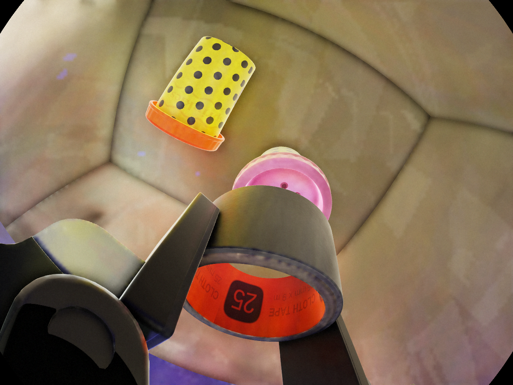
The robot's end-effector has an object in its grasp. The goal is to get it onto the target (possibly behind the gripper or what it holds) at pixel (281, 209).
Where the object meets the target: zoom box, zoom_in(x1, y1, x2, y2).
zoom_in(80, 105, 360, 385)
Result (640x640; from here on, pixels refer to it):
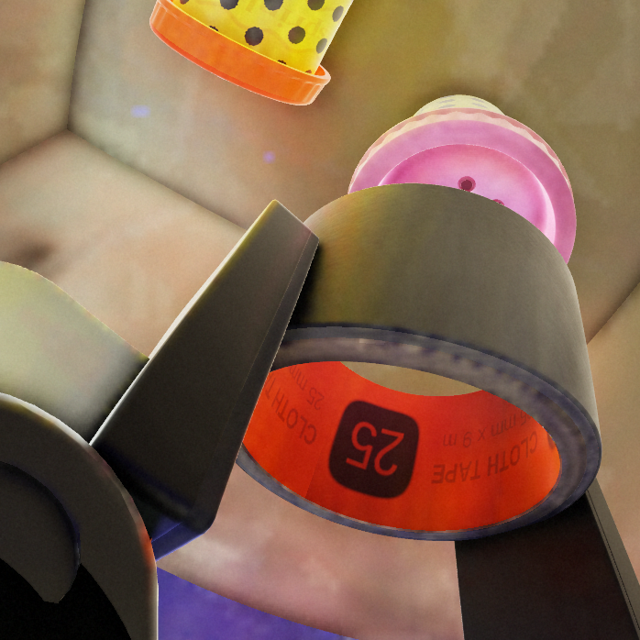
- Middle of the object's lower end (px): [422, 318]
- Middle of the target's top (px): [459, 238]
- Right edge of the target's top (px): [576, 243]
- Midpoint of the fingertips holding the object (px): [394, 384]
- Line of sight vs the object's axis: 43 deg
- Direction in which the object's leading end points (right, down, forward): [0.17, -0.47, 0.87]
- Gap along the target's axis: 30.8 mm
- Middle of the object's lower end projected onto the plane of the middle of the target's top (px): [433, 224]
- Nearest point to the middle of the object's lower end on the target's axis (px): [458, 335]

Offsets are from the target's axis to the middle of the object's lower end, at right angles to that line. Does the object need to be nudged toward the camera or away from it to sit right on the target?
Away from it

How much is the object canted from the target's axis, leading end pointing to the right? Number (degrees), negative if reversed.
3

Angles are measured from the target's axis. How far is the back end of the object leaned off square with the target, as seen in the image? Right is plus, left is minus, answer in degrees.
-3°

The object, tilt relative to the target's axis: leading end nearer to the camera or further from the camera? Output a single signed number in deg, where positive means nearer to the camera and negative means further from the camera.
4
